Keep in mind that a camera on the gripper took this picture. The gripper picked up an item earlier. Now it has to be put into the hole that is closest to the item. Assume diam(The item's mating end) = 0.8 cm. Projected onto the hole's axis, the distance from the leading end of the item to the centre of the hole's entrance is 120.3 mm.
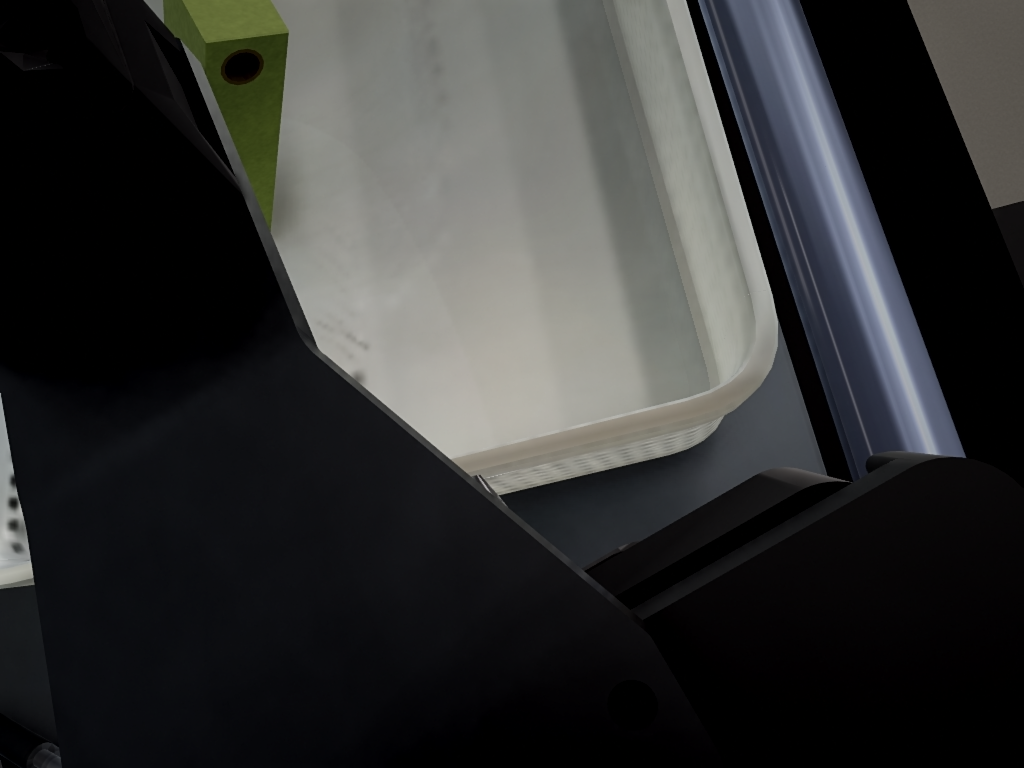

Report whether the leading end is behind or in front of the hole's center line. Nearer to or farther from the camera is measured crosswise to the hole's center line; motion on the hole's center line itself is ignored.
in front
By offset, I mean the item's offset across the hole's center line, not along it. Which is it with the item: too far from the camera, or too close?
Too close to the camera, 2 mm.
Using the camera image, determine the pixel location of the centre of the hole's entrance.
(242, 67)
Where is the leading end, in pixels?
(472, 471)
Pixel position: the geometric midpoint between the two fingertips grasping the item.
(606, 719)
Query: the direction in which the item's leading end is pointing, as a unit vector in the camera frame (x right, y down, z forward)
[-0.46, -0.81, 0.35]
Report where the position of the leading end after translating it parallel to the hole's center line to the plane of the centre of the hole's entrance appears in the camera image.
(240, 61)
